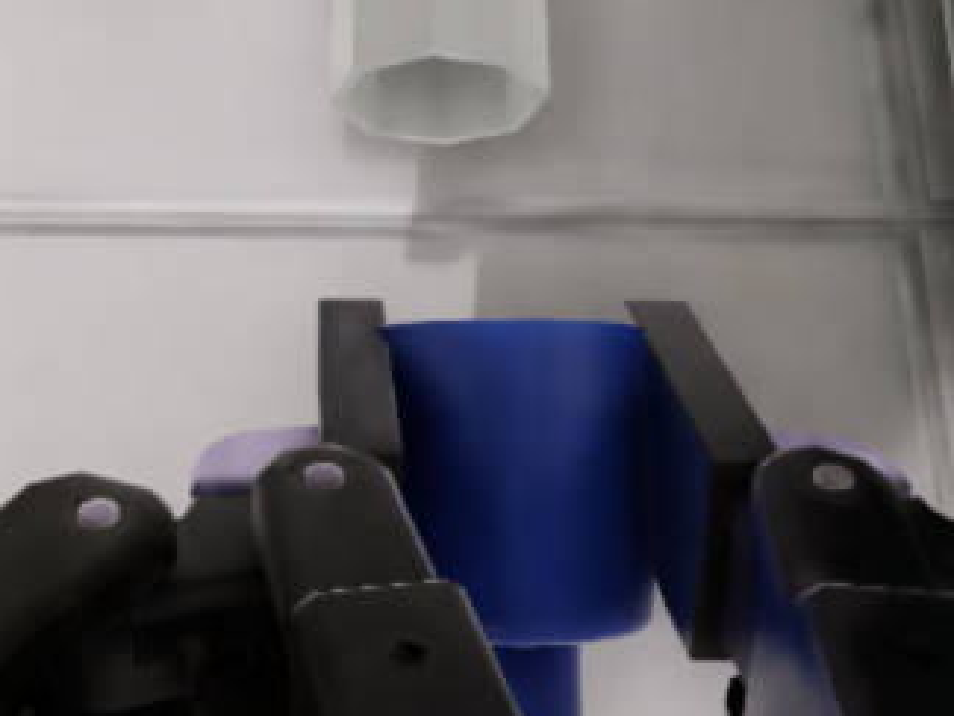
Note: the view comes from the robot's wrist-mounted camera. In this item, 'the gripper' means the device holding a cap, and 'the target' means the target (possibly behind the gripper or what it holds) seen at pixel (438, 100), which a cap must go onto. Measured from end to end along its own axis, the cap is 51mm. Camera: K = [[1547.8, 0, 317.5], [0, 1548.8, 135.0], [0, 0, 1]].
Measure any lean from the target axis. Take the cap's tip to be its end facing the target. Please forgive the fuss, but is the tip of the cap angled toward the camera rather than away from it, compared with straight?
Yes

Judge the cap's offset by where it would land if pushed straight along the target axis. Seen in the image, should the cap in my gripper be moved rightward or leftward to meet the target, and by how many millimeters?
Leftward, 7.2 mm

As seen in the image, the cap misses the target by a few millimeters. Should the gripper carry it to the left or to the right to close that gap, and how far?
To the left, 7.2 mm

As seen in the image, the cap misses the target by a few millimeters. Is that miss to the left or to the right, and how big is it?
To the right, 7.2 mm

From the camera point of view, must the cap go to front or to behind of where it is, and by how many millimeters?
To front, 2.8 mm

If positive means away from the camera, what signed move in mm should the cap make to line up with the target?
-2.8 mm
